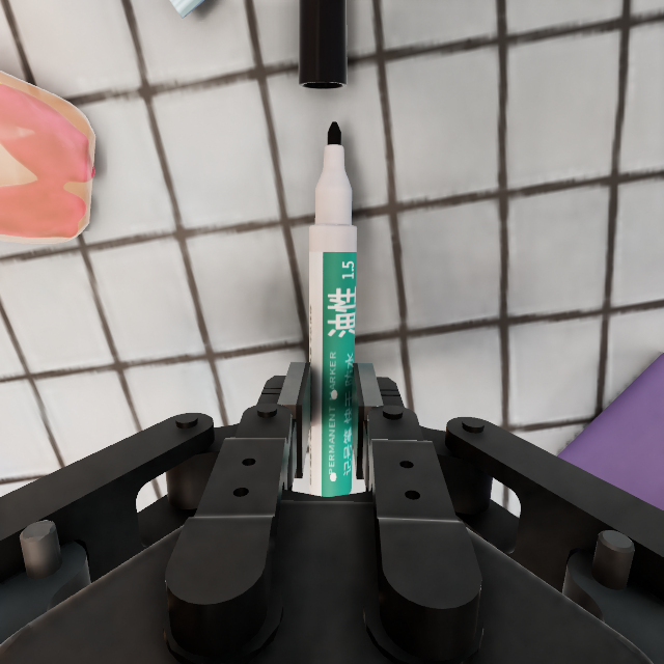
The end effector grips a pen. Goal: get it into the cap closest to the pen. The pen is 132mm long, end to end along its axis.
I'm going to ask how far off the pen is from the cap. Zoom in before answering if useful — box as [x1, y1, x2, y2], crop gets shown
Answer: [240, 50, 430, 240]
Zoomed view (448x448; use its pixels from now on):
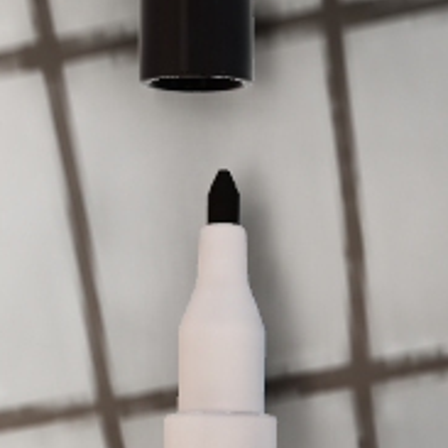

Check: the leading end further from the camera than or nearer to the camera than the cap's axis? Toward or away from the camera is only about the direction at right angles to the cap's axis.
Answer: Nearer

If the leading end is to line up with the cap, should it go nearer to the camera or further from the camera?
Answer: Further

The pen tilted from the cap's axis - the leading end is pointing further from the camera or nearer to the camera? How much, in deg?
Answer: 10.0 degrees further

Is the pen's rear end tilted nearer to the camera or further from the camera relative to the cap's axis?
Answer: Nearer
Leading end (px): (223, 171)
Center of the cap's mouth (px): (196, 84)
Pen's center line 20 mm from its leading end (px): (222, 329)
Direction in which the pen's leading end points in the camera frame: [0.01, -0.99, -0.17]
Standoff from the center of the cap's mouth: 11 mm
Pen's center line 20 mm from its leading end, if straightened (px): (223, 330)
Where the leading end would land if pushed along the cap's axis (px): (223, 79)
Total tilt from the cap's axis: 10.0 degrees
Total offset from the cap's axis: 6 mm
